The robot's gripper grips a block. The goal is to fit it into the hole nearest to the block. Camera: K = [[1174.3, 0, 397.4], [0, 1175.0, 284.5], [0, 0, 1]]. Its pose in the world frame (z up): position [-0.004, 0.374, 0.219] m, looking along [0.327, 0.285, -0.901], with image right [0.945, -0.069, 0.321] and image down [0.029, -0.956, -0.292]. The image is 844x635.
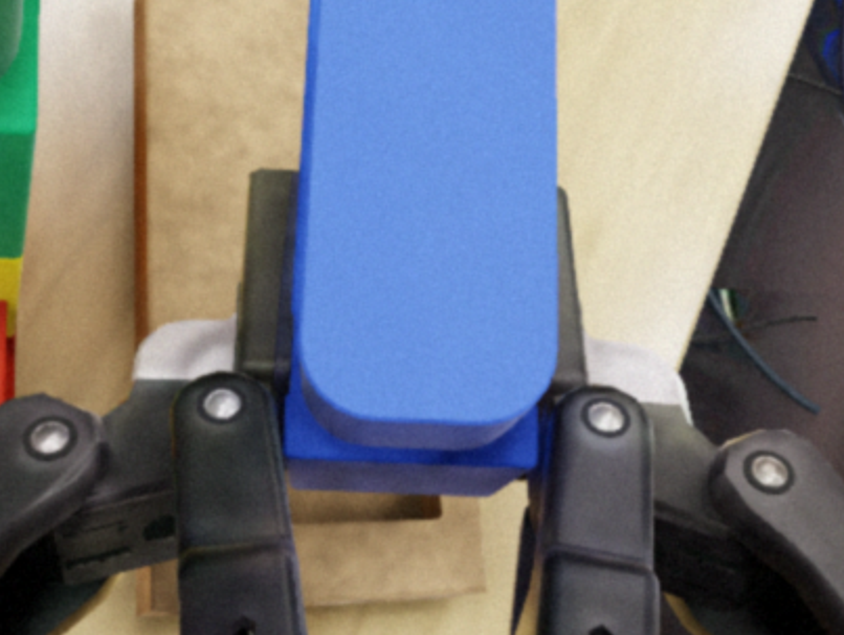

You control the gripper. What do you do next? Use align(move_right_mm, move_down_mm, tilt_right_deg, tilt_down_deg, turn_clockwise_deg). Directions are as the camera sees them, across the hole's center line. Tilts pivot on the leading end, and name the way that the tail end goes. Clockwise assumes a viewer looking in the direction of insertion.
align(-0.5, 0.3, 15, -2, -6)
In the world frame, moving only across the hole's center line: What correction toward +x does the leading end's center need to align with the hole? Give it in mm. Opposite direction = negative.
-0.5
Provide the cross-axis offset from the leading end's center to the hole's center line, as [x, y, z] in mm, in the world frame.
[-0.5, -0.3, 0.0]
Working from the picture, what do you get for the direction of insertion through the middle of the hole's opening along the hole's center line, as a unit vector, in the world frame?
[0.00, 0.00, -1.00]
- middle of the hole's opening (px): (343, 341)
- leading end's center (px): (398, 293)
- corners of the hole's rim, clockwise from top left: (248, 170), (415, 181), (442, 519), (260, 526)
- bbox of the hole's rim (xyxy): [248, 170, 442, 526]
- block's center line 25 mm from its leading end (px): (410, 246)
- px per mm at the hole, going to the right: 5.3
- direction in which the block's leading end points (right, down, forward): [-0.07, 0.27, 0.96]
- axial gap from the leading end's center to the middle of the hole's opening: 29.8 mm
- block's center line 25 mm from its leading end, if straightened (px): (455, 242)
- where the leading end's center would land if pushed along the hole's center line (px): (346, 340)
